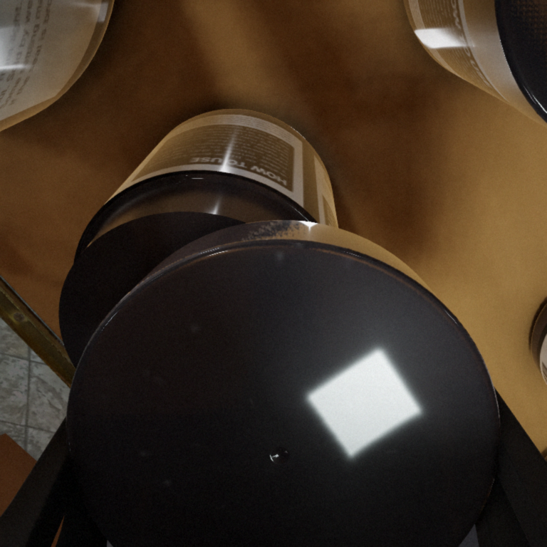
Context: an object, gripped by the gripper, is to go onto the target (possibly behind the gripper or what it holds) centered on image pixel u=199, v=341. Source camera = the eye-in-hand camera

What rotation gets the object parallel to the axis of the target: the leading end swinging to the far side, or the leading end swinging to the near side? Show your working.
If it were straight, the object would be seen about 44° from end-on
It's seen about 29° from end-on
Its tail end leans 44 - 29 = 15° to the near side, so its leading end points to the far side
Answer: Near side

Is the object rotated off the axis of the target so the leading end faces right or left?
Right

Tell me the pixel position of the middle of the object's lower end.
(281, 397)

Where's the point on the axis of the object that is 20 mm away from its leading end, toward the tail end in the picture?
(280, 442)

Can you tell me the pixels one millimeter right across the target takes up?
3.4

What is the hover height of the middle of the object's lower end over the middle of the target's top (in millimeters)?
21.8 mm

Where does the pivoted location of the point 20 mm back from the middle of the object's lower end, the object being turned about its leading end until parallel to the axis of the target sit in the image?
(279, 460)

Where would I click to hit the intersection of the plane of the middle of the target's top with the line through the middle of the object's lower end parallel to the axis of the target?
(284, 344)
